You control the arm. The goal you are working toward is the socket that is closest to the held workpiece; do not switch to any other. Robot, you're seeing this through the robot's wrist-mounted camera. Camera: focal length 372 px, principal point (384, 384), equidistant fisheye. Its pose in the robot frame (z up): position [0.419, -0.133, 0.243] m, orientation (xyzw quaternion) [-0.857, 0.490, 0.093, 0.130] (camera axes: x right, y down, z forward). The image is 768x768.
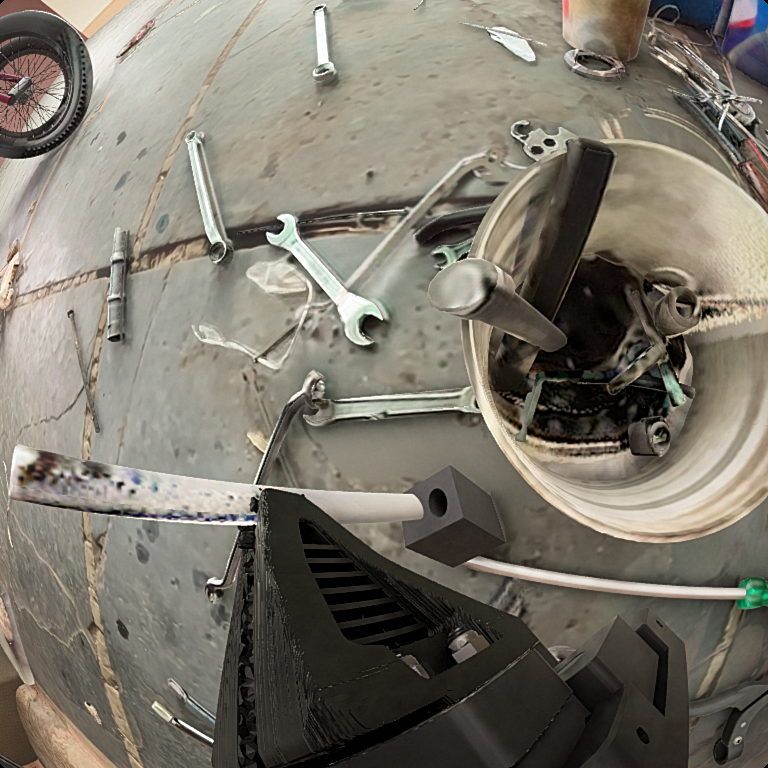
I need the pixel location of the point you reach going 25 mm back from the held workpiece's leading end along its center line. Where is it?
(383, 507)
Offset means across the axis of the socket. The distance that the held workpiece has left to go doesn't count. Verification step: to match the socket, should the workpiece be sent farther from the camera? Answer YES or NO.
YES
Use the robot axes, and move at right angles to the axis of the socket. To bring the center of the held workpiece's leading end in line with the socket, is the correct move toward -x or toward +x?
+x
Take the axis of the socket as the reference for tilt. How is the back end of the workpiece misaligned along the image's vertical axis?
Tilted down
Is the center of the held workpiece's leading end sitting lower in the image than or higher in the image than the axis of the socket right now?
lower
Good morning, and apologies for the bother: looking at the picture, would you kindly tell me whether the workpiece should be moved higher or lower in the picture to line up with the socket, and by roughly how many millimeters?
Higher, by 6.9 mm
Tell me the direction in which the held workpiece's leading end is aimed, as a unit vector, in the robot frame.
[0.06, -0.38, -0.92]
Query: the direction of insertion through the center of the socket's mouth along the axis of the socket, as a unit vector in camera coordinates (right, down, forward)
[0.66, 0.56, 0.50]
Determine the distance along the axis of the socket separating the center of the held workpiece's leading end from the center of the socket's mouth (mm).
13.8 mm
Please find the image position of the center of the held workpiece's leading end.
(416, 506)
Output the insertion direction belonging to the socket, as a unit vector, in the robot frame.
[-0.17, -0.65, -0.74]
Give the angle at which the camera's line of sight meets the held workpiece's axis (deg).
32.3°
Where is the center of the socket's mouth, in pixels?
(437, 502)
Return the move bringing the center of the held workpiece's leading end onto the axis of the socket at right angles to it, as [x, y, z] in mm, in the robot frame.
[6.2, 2.1, -3.3]
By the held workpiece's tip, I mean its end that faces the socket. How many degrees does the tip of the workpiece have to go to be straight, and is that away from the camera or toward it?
17.3°, toward the camera
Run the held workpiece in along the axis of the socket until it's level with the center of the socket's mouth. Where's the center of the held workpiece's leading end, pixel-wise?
(433, 516)
